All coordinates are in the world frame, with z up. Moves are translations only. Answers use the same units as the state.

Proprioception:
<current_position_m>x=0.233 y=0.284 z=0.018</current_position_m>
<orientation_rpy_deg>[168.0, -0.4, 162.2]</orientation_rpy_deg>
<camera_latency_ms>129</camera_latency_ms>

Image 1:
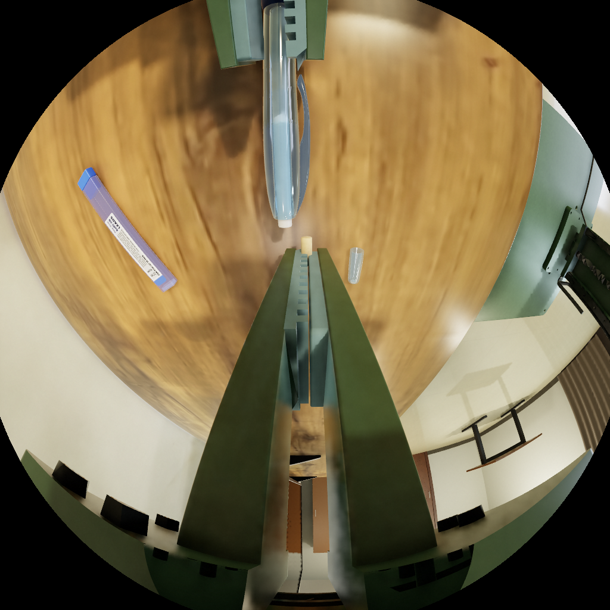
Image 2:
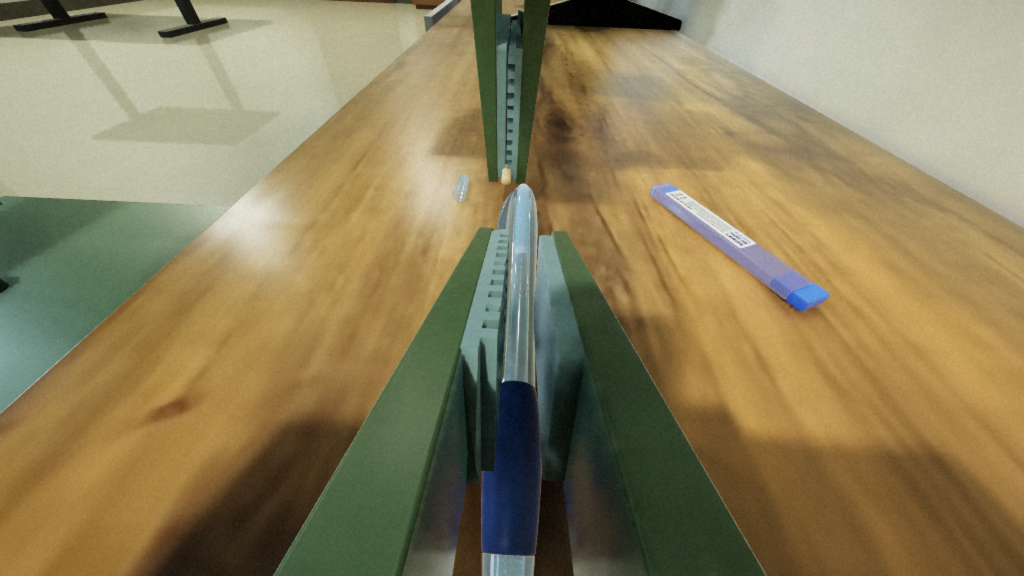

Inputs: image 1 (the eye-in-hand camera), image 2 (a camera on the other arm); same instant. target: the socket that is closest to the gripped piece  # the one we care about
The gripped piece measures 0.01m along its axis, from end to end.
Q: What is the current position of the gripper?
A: x=0.233 y=0.284 z=0.018
